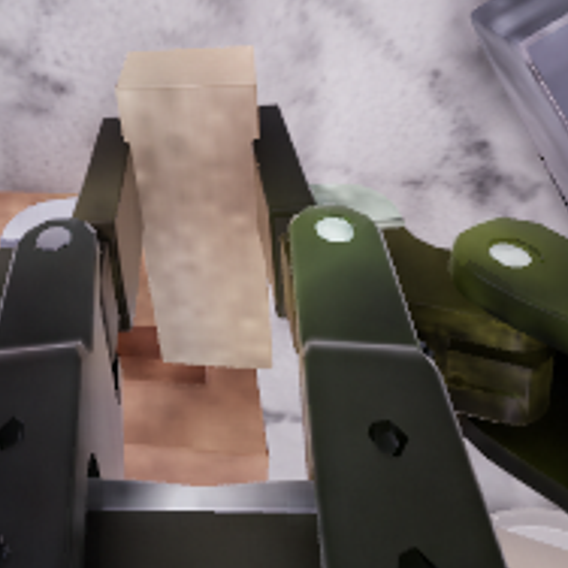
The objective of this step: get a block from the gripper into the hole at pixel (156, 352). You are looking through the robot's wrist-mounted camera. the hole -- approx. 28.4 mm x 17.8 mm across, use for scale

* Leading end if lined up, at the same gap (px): (155, 288)

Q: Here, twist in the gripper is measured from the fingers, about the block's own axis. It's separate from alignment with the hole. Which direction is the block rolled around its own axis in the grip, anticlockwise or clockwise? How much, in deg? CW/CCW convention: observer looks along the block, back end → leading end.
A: Clockwise, 5.2°
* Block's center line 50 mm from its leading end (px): (198, 173)

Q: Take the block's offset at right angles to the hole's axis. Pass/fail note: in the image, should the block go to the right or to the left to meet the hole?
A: To the left

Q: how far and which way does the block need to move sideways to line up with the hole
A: 15.7 mm left
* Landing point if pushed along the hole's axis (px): (215, 405)
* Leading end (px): (217, 338)

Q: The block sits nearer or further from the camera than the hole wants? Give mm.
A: Nearer, 14.4 mm.

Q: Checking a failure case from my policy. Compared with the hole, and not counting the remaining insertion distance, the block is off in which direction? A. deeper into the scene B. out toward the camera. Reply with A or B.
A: B

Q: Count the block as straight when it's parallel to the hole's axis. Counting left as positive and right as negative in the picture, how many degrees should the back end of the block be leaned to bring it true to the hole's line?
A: -6.1°

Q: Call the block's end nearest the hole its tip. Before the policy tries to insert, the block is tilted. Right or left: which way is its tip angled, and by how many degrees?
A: Right, 6.1 degrees
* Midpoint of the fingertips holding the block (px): (194, 152)

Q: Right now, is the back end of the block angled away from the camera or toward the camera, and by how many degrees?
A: Toward the camera, 5.5 degrees

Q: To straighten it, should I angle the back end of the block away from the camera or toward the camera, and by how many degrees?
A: Away from the camera, 5.5 degrees

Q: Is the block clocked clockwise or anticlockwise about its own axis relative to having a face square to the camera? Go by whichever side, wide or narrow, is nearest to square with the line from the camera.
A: Clockwise
